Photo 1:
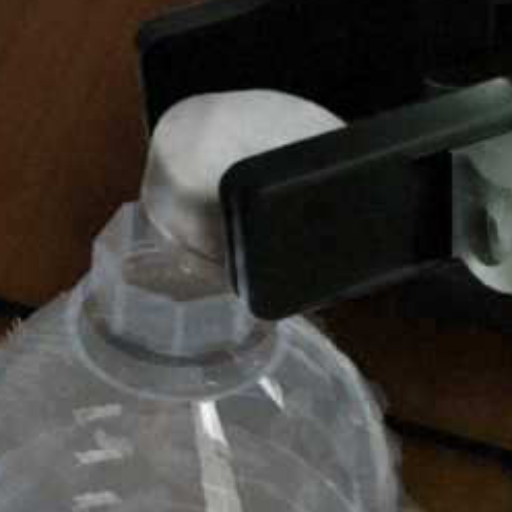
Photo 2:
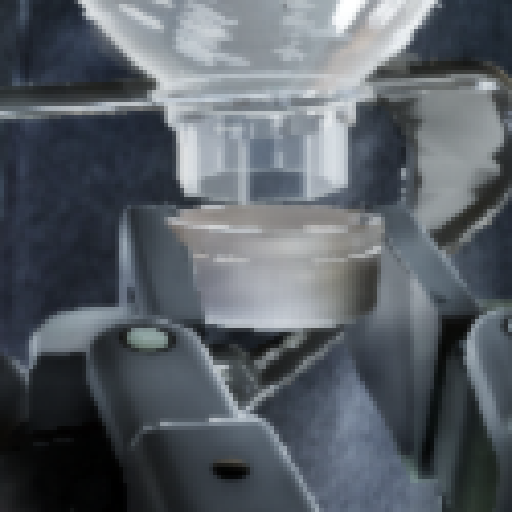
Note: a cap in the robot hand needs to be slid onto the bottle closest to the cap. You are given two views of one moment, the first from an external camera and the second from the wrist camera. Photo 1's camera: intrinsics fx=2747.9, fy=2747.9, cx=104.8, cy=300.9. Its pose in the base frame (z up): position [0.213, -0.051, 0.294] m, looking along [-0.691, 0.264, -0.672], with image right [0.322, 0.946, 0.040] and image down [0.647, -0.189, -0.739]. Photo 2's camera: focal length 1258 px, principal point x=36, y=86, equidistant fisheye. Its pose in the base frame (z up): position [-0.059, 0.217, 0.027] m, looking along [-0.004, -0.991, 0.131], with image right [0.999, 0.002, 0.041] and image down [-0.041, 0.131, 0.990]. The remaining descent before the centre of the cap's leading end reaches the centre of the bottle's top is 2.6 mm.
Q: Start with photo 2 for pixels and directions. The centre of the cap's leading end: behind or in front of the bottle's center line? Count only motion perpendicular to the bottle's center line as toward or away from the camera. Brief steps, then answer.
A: Photo 2: leading end at x=273, y=217, bottle at x=262, y=184
Photo 1: leading end at x=248, y=221, bottle at x=183, y=249
Let g be the gap along the axis, d the offset away from photo 2's camera, and s the offset to the right in photo 2
s ≈ 1.5 mm
In photo 2 it looks 4.4 mm out along the axis: 0.98 g - 0.21 d = 4.4
In photo 1 it looks 8.0 mm across the axis (right is positive): -0.84 d + 0.55 s = 8.0
Solving: g = 2.7 mm, d = -8.5 mm
So: in front
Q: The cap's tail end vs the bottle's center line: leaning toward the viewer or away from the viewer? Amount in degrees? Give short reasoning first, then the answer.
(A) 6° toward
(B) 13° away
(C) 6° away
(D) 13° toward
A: Leading end at x=273, y=217
10 mm back along its center line: x=272, y=293
If it were straight, that would be at x=273, y=291
The difference has a component of 2.4 px toward the viewer
At about 2.26 px/mm, that's 2.4 / 2.26 = 1.1 mm
Its tail end leans asin(1.1 / 10) = 6° that way, so its leading end points away from the viewer
So: A
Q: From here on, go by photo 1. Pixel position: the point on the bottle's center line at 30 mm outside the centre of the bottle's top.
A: x=198, y=61
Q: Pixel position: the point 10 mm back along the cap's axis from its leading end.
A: x=261, y=158
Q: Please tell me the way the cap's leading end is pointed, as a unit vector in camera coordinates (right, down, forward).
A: [-0.12, 0.78, 0.61]
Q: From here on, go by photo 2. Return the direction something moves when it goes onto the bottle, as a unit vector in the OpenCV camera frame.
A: [-0.04, -0.99, -0.13]
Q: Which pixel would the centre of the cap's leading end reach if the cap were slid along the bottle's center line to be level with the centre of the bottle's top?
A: x=273, y=198
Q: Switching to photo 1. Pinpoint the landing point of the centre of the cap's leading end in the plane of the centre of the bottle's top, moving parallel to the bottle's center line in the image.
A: x=247, y=237
